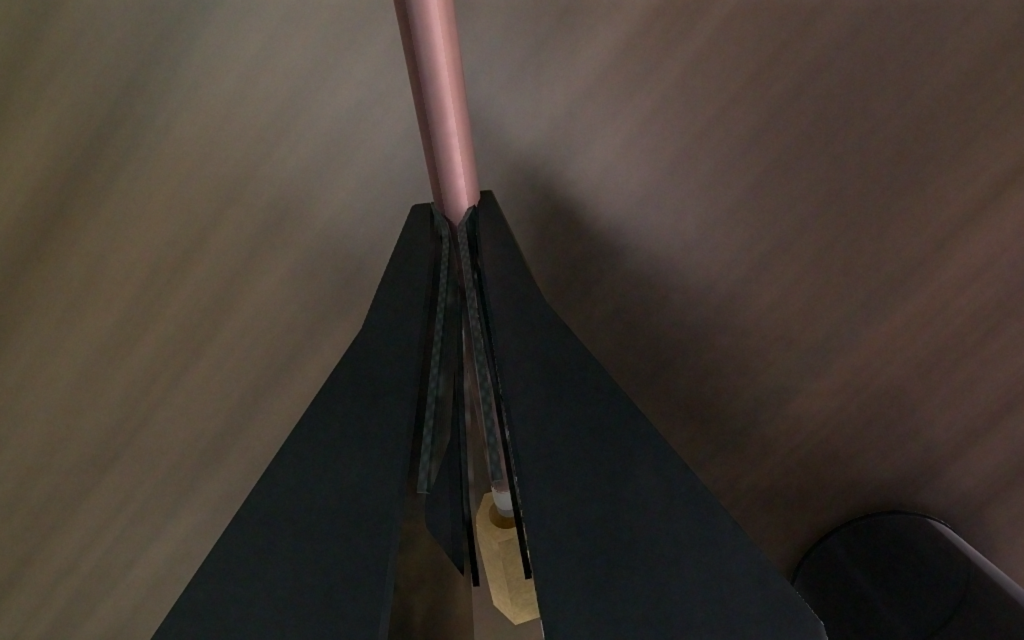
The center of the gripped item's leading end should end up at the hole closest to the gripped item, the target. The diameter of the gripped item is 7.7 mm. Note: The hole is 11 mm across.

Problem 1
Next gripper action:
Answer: Tilt the gripped item's back end 9 degrees farther from the camera, pivoting on its leading end. Then slide it straight in.

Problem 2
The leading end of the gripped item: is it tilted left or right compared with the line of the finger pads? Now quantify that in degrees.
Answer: 0 degrees
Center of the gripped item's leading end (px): [509, 507]
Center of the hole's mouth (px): [507, 512]
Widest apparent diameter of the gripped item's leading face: 24 px
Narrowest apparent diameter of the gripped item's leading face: 22 px
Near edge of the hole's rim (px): [510, 528]
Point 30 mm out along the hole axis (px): [494, 442]
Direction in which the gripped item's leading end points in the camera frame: [0.08, 0.69, 0.72]
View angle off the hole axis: 36 degrees
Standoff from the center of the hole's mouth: 2.5 mm
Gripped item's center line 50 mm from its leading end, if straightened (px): [485, 380]
